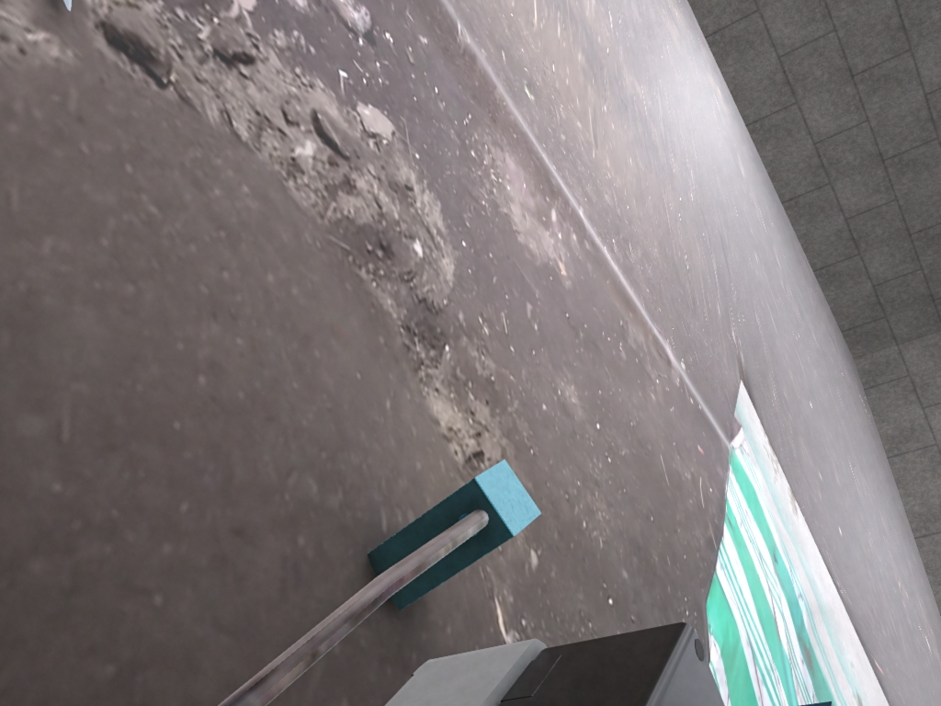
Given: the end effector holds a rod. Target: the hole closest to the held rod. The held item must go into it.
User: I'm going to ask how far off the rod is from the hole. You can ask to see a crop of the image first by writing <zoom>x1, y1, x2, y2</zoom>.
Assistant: <zoom>430, 470, 530, 570</zoom>
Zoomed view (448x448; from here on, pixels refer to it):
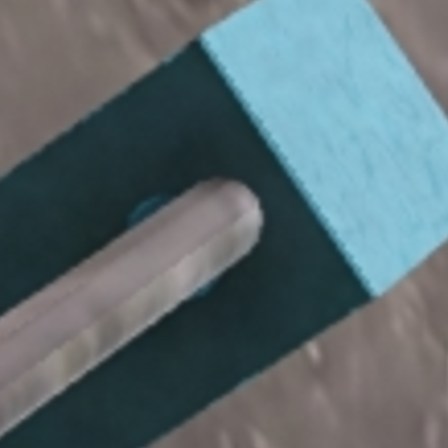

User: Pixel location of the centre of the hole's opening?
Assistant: (174, 247)

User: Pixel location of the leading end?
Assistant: (233, 210)

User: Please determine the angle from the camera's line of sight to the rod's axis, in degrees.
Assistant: 30°

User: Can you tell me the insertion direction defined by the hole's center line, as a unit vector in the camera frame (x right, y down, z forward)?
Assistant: [0.41, -0.12, 0.90]

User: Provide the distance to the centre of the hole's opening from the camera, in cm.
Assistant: 36.0 cm

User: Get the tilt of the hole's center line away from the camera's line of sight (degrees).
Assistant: 30°

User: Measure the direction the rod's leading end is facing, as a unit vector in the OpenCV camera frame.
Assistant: [0.41, -0.13, 0.90]

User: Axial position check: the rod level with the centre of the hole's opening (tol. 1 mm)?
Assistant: yes

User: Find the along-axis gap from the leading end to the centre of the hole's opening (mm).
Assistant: 0.0 mm

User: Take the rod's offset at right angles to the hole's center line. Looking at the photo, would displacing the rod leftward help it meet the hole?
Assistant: Yes

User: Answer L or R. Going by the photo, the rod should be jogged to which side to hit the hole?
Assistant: L

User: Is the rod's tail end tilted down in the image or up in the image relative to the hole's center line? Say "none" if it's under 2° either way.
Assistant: none

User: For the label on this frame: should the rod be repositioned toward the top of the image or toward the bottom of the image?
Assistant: Bottom

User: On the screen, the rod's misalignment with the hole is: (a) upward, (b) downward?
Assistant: (a) upward
